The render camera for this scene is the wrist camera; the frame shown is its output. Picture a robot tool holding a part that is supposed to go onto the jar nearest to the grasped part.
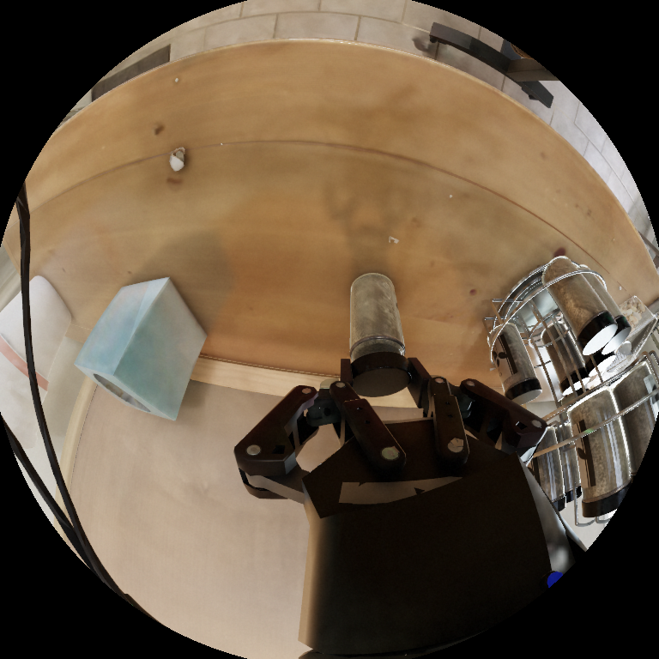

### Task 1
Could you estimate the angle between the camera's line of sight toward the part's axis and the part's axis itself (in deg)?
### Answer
60°
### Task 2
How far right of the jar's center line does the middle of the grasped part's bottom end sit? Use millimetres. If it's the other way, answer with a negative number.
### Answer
-0.1
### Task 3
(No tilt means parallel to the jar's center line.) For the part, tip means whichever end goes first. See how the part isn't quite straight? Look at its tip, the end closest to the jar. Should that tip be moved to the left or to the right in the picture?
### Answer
Right
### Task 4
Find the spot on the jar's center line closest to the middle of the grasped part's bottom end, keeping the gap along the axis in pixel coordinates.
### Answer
(378, 371)
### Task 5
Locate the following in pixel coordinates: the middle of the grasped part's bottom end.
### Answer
(378, 369)
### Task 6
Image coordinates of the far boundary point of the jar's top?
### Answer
(379, 379)
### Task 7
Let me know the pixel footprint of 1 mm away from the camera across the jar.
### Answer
0.7
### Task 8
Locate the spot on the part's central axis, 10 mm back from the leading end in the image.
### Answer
(380, 381)
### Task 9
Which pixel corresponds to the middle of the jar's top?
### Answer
(378, 367)
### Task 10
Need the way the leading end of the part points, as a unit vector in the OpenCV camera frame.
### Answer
[0.00, -0.76, 0.66]
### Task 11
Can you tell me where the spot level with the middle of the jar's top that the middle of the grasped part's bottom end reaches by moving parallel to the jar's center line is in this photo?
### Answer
(378, 365)
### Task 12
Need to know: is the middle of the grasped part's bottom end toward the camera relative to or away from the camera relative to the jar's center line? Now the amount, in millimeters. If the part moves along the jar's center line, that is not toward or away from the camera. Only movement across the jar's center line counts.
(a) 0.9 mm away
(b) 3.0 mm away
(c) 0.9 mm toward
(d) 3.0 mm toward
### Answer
d
